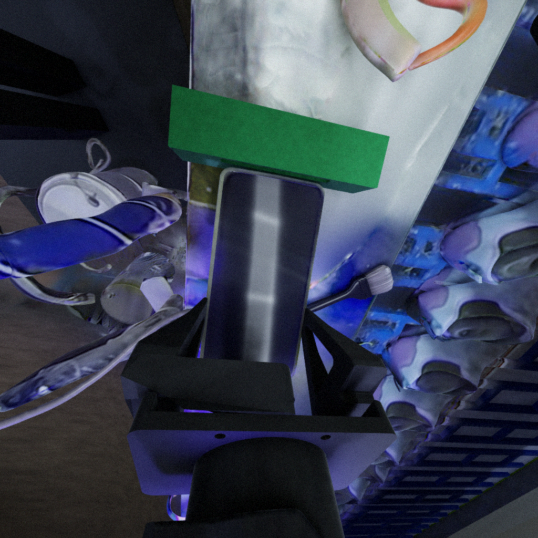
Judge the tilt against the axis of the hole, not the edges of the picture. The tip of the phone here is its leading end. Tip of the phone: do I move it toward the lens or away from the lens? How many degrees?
Toward the lens, 4°
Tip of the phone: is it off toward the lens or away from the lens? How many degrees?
Away from the lens, 4°
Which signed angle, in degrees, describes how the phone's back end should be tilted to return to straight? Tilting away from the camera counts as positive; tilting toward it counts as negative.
+4°
